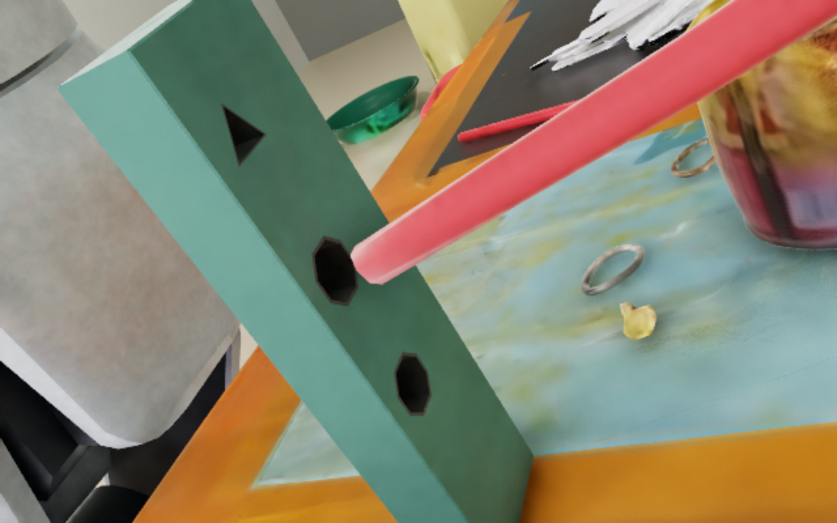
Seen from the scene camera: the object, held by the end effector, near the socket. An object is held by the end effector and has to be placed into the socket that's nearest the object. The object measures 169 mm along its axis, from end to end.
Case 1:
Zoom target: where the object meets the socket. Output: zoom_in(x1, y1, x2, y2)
zoom_in(250, 100, 500, 350)
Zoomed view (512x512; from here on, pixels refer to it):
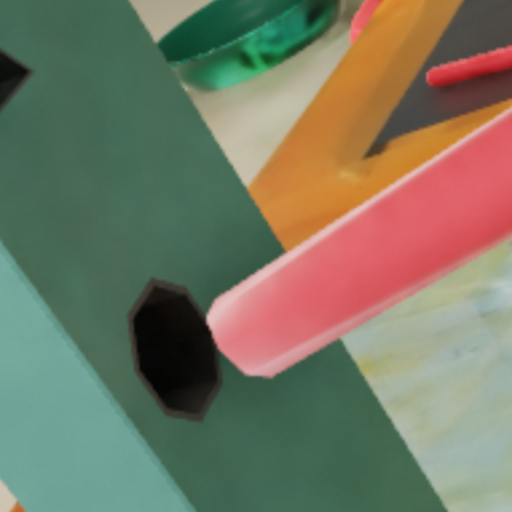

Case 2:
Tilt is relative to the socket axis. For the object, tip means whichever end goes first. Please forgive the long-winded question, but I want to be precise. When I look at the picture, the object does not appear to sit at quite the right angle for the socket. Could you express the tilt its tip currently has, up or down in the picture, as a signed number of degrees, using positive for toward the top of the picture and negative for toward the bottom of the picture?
-14.3°

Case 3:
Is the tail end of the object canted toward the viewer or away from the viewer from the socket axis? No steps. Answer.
toward

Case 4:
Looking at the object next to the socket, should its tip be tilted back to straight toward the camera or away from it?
Its tip should be tilted back toward the camera.

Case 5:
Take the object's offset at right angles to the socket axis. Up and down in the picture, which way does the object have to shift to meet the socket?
Up

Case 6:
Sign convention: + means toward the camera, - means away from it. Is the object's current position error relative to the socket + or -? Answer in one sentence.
The error is +.

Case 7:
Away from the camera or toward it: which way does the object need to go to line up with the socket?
away
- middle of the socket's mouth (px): (176,350)
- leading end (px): (240,340)
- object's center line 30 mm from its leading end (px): (454,198)
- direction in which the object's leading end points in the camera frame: [-0.68, 0.43, 0.59]
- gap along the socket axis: 0.0089 m
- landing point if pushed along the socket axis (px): (171,359)
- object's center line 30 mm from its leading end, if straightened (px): (503,269)
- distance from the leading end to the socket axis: 0.0015 m
